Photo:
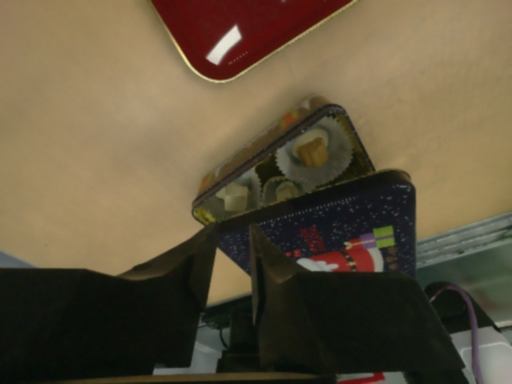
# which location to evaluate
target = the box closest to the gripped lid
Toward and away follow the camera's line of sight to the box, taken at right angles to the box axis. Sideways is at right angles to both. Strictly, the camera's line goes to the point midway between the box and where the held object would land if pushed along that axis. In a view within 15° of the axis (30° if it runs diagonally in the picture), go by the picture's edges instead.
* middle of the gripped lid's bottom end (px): [318, 251]
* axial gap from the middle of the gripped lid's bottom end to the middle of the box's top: 18.7 mm
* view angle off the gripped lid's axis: 59.3°
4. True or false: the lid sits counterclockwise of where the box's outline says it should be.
False.
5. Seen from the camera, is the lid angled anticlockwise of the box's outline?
No
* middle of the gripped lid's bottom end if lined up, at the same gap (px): [303, 233]
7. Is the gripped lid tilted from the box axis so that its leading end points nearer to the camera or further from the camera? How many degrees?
nearer, 2.9°
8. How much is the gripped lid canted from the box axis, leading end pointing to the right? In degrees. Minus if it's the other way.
6.7
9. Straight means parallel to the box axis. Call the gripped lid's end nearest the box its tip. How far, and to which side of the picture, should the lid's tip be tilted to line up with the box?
6.7° to the left
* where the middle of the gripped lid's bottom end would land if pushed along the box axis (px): [313, 237]
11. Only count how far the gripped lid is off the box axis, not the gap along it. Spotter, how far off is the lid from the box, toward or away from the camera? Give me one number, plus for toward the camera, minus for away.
-34.2 mm
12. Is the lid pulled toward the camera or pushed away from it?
pushed
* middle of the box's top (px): [300, 220]
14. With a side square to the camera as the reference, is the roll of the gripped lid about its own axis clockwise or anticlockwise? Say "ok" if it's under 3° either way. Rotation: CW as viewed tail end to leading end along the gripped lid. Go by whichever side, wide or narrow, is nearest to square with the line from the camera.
anticlockwise
